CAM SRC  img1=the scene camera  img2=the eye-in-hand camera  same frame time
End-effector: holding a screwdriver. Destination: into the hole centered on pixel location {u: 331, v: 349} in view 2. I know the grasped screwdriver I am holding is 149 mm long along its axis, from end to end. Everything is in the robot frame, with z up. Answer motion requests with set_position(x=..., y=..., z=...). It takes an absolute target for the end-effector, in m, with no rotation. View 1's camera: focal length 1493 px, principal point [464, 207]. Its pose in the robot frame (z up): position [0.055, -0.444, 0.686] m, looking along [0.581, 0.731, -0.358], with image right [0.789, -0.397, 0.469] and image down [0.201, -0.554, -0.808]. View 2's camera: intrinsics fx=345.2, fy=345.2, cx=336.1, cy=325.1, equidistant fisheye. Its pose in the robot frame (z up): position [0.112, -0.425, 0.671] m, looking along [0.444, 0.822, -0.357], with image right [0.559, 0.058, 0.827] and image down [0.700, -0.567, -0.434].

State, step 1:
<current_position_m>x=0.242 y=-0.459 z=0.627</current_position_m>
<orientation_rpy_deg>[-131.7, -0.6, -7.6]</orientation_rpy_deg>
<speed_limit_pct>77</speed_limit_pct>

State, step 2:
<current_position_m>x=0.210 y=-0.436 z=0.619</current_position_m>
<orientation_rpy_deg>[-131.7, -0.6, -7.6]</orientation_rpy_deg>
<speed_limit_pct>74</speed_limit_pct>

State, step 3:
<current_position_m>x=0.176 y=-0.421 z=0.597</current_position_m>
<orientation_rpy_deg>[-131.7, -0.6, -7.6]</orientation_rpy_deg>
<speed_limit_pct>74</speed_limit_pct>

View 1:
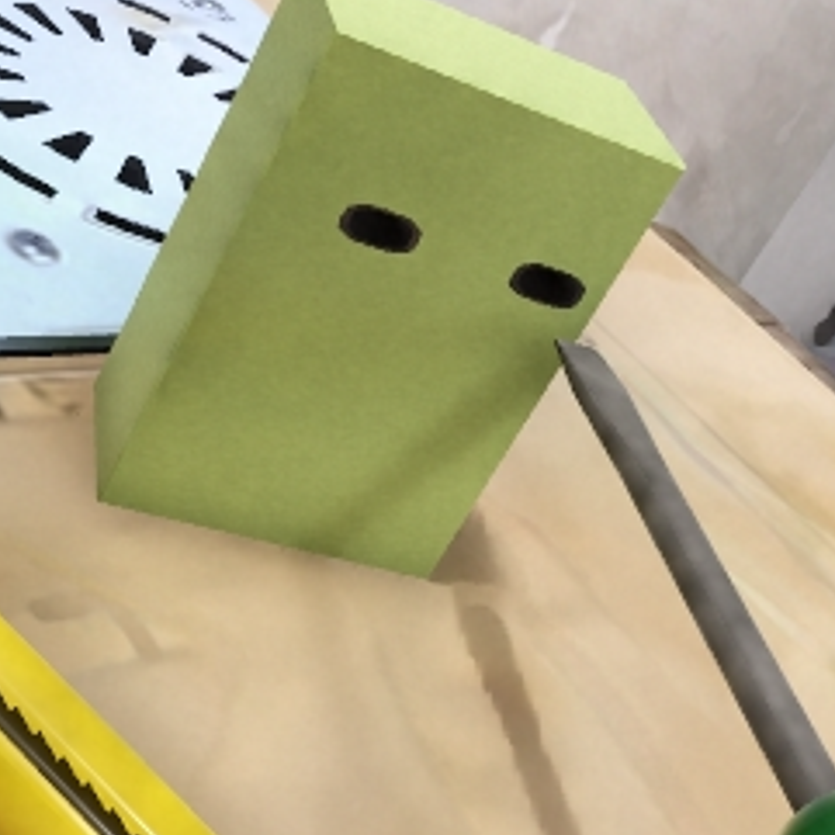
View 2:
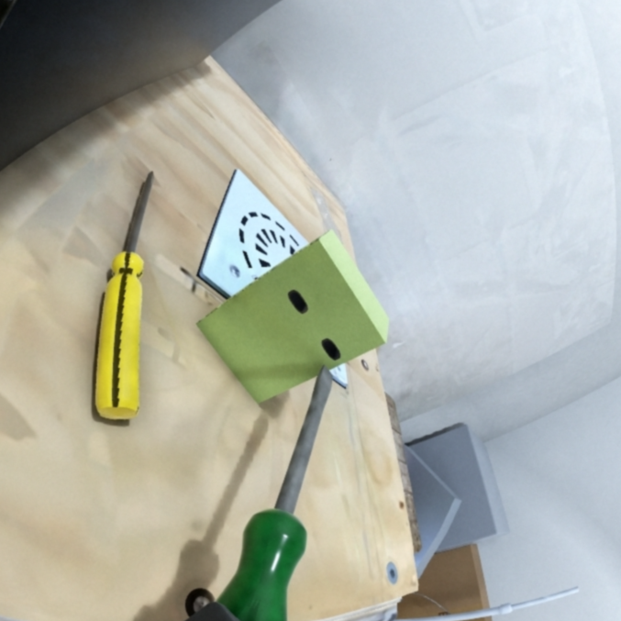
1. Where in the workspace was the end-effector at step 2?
x=0.210 y=-0.436 z=0.619

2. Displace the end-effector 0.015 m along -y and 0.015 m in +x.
set_position(x=0.191, y=-0.436, z=0.597)

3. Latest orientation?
[-131.7, -0.6, -7.6]

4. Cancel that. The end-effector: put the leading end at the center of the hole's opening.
set_position(x=0.169, y=-0.417, z=0.603)
